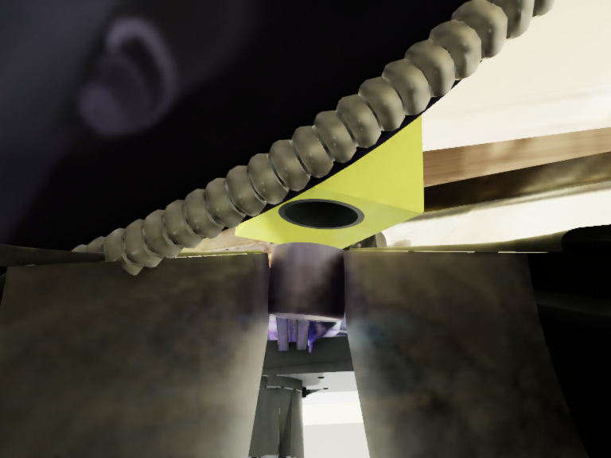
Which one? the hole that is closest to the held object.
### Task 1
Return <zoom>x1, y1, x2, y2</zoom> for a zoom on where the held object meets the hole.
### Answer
<zoom>170, 130, 410, 370</zoom>
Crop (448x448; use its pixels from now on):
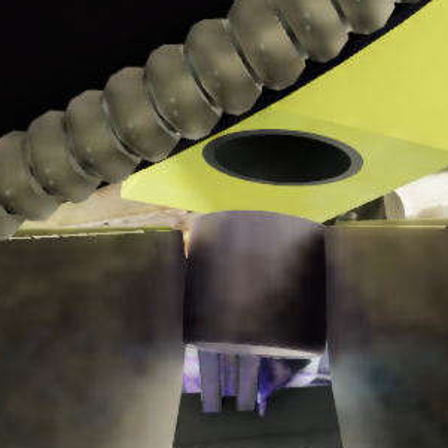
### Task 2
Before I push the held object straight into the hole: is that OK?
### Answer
Not yet. Shift the held object 2.0 mm to the right and 3.5 mm away from the viewer. Then push it straight in.
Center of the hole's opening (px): [282, 160]
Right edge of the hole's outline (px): [350, 165]
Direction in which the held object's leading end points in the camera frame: [0.09, -0.94, 0.32]
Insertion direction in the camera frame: [0.08, -0.95, 0.31]
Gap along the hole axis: 10.9 mm
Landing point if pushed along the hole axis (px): [267, 150]
